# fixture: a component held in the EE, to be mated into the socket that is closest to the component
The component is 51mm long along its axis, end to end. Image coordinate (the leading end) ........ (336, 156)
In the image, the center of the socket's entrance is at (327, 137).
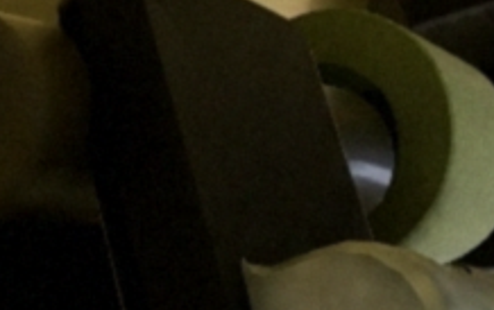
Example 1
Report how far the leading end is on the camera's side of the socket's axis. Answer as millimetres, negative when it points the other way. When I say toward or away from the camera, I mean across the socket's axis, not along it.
+3
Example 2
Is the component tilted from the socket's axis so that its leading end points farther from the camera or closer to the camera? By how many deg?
Closer, 4°
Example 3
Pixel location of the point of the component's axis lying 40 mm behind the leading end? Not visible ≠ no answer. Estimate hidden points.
(73, 134)
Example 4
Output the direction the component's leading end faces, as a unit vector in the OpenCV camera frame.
[0.43, 0.05, 0.90]
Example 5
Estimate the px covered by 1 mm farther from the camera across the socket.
8.7
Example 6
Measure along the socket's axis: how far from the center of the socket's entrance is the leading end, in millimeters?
4 mm
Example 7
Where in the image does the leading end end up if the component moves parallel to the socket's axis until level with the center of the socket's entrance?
(351, 159)
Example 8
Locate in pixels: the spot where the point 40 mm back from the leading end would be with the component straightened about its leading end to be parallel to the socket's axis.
(112, 108)
